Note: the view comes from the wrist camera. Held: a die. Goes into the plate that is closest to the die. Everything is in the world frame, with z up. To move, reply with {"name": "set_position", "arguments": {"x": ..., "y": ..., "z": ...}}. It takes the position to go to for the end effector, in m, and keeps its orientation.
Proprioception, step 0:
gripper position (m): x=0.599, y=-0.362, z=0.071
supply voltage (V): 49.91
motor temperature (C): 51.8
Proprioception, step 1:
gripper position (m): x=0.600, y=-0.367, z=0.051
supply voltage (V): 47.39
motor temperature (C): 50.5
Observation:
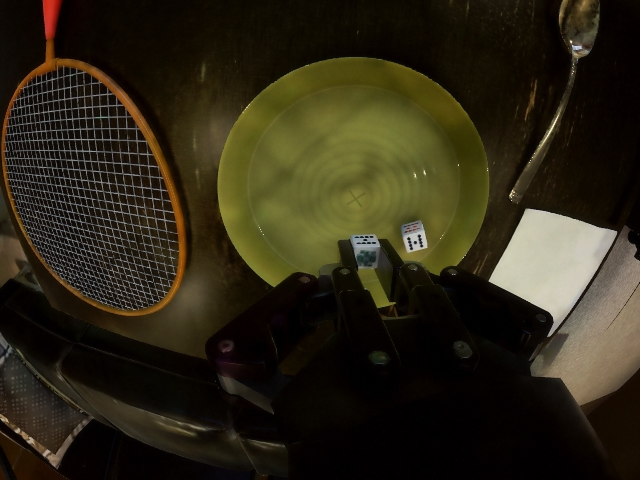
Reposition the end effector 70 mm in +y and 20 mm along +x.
{"name": "set_position", "arguments": {"x": 0.620, "y": -0.297, "z": 0.051}}
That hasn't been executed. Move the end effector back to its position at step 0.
{"name": "set_position", "arguments": {"x": 0.599, "y": -0.362, "z": 0.071}}
